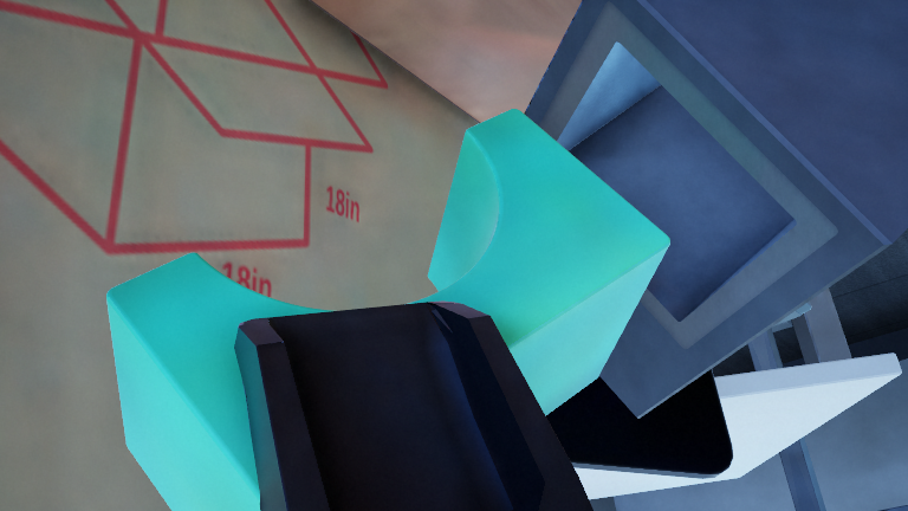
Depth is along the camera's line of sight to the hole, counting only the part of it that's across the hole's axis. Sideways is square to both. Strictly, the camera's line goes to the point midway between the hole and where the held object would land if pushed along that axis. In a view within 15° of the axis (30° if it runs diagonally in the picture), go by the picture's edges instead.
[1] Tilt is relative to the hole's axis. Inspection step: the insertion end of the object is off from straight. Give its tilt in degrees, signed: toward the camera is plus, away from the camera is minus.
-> -8°
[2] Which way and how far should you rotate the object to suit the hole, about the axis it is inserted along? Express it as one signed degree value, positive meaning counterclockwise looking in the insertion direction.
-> -13°
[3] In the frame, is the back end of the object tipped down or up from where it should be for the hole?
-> up
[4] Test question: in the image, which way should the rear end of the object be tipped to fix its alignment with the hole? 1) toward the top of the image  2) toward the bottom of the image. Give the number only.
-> 2
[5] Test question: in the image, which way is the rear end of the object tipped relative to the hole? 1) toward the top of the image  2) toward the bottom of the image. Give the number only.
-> 1
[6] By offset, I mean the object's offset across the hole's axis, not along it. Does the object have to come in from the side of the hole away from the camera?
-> No
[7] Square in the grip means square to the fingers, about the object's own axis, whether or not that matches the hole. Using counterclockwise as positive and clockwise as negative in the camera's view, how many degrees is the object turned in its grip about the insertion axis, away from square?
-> +8°
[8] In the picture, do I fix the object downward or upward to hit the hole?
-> Fix it downward in the picture.
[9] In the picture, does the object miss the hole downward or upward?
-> It misses upward in the picture.
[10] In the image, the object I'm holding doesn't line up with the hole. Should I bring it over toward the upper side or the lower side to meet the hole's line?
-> lower
